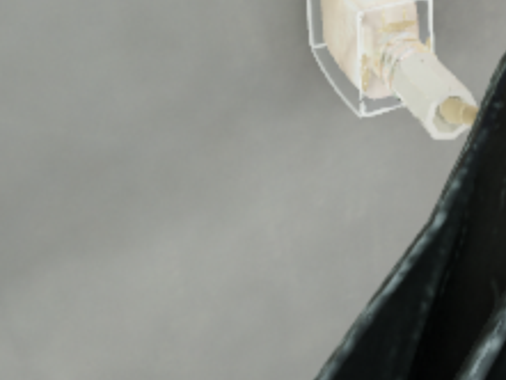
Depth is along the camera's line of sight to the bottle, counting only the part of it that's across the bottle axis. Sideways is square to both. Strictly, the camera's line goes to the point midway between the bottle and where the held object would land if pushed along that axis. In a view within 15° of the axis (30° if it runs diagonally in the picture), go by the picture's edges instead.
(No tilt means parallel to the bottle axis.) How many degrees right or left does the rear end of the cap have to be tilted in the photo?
13.9° left.
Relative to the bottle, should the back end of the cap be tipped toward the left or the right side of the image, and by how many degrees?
Toward the left side, 13.9 degrees
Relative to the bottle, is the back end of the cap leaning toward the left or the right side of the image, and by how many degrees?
Toward the right side, 13.9 degrees
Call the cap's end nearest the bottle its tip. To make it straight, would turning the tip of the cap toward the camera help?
Yes
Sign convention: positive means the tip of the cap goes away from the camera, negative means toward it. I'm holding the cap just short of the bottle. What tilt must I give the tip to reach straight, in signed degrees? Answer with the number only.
-16.7
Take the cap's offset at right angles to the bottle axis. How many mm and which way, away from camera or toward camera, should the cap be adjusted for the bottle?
5.9 mm away from the camera.
